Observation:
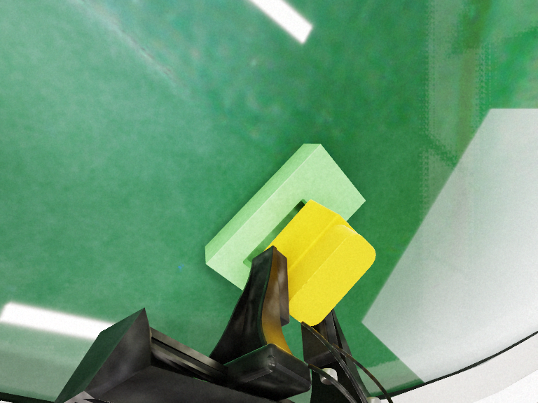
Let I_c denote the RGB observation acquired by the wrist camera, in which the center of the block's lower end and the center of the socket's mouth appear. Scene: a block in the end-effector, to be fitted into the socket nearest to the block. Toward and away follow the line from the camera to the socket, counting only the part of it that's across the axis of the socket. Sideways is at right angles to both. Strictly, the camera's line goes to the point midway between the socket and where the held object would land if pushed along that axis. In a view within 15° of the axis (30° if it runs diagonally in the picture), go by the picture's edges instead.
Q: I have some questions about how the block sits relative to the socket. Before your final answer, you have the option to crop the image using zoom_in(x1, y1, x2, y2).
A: zoom_in(210, 180, 390, 360)
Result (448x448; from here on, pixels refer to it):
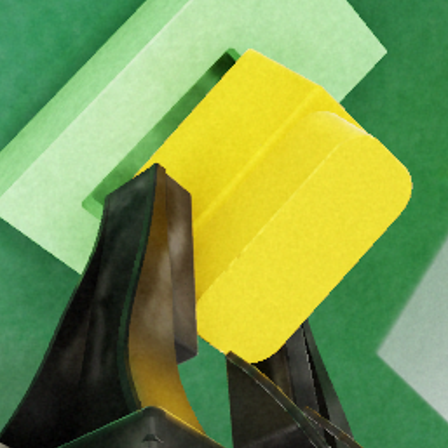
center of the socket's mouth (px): (192, 158)
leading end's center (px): (213, 153)
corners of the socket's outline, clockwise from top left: (231, 45), (297, 116), (156, 264), (78, 204)
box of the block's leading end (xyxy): [109, 46, 311, 254]
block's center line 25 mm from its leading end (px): (248, 191)
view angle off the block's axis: 33 deg
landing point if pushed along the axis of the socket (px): (205, 145)
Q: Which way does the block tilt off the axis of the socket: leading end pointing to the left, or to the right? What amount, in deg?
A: right, 1 deg
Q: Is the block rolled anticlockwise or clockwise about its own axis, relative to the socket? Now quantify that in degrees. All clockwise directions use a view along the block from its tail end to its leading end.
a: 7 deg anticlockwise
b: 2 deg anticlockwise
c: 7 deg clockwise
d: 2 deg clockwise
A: b
